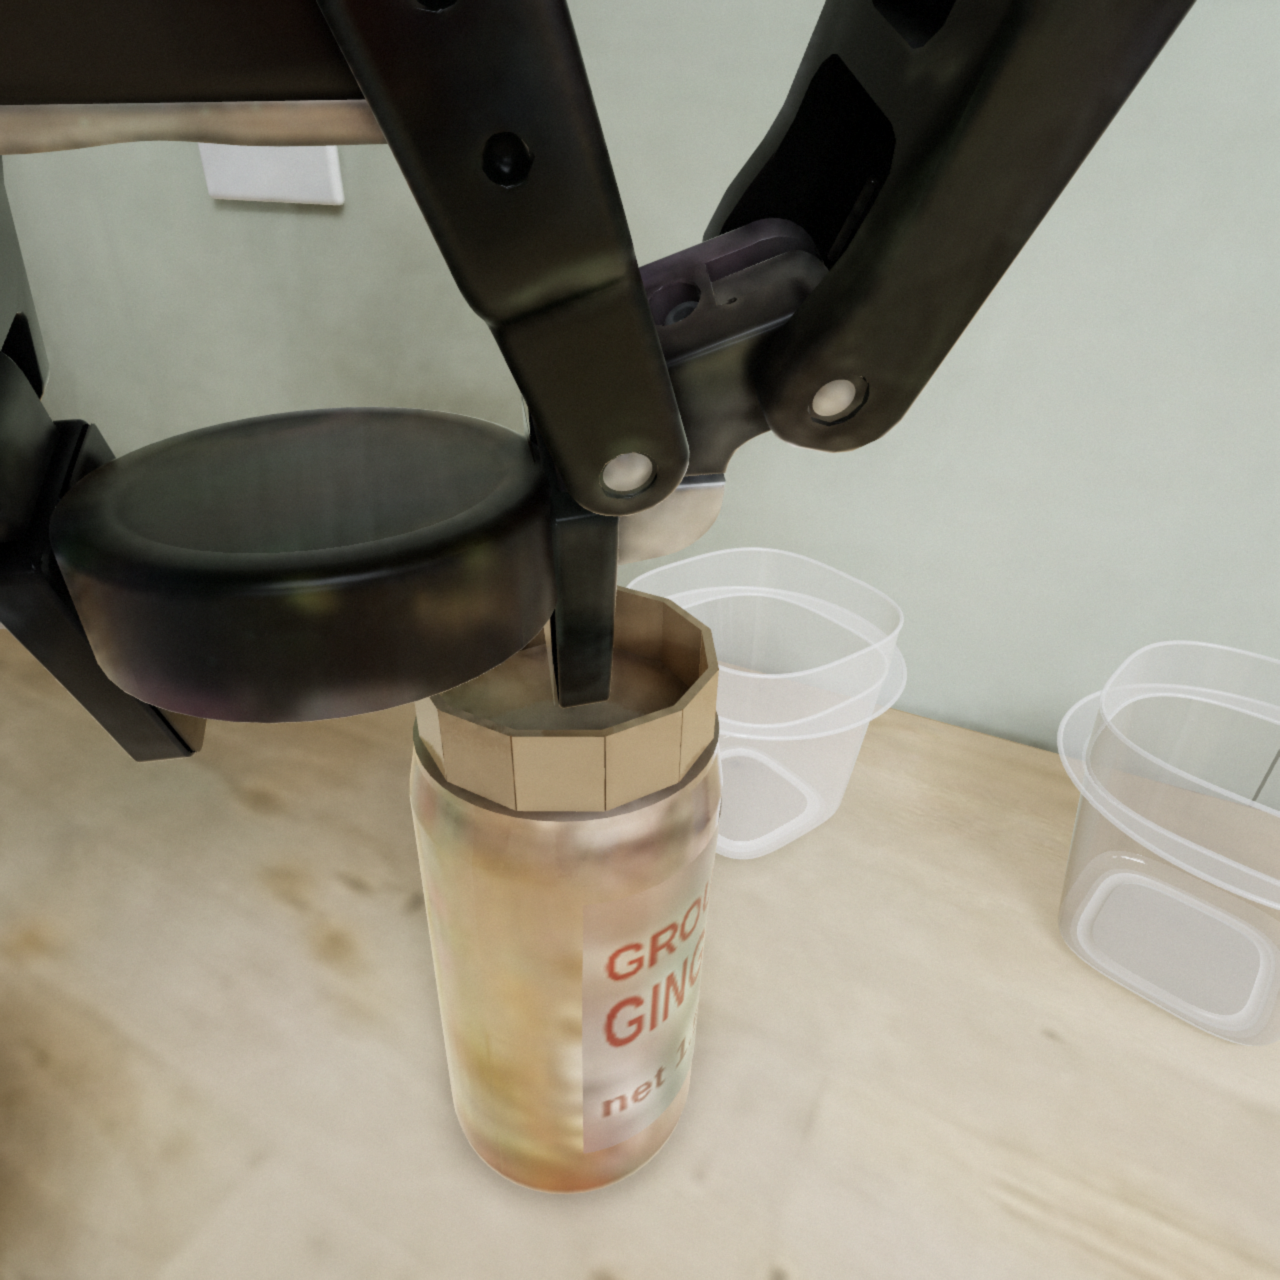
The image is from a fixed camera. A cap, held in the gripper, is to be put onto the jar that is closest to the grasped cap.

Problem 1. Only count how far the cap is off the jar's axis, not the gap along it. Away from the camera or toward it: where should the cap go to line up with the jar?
Away from it
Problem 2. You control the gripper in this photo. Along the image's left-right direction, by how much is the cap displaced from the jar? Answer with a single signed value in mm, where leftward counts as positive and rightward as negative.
+26.2 mm
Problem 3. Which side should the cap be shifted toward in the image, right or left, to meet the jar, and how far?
Right, 26.2 mm
